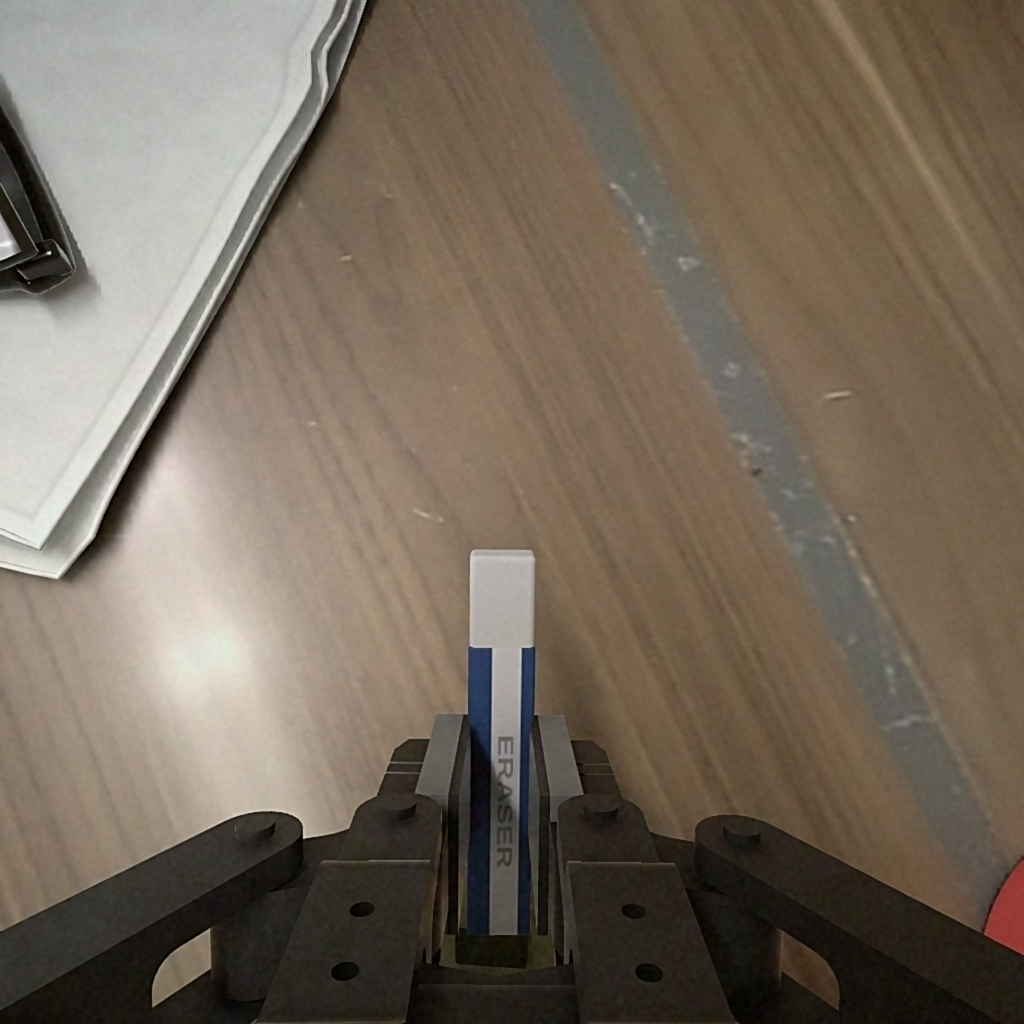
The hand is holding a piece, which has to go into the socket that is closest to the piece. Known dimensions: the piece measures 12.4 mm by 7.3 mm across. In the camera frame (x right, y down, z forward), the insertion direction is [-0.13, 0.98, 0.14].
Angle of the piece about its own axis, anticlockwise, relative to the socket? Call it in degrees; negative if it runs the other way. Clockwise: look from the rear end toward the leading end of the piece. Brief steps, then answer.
Across its leading end, its midline runs from x=467, y=924 to x=529, y=923
Matched to the socket, that would run from x=467, y=925 to x=529, y=922
So it's rolled about 2° clockwise
=> -2

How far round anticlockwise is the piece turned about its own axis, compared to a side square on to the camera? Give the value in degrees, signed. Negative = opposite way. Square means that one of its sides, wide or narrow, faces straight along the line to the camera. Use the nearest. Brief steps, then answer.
Across its leading end, its midline runs from x=467, y=924 to x=529, y=923
Square to the camera, that would run from x=467, y=923 to x=529, y=924
So it's rolled about 1° anticlockwise
=> 1

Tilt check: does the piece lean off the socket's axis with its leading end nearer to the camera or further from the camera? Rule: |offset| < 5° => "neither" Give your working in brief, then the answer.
If it were straight, the piece would be seen about 55° from end-on
It's seen about 54° from end-on
Its rear end leans 55 - 54 = 1° nearer to the camera, so its leading end points further from the camera
=> neither

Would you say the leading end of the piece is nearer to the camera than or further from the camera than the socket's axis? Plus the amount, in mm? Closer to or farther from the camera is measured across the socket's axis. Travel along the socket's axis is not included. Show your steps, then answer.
Leading end at x=498, y=924, socket at x=494, y=947
Gap along the axis ≈ 3.8 mm
Pushed straight in, it lands at x=495, y=941
Its miss has a component of 6.4 px further from the camera
Scale that way ≈ 3.44 px/mm
Offset = 6.4 / 3.44 = 1.9 mm
=> 1.9 mm further

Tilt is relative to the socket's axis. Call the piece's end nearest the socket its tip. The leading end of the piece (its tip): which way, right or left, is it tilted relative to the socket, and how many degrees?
Right, 7°
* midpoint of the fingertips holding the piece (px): x=500, y=778
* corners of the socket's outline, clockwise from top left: x=455, y=927, x=530, y=932, x=536, y=969, x=455, y=964
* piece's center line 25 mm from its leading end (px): x=499, y=805
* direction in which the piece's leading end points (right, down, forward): [-0.01, 0.99, 0.14]
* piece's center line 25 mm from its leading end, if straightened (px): x=514, y=806
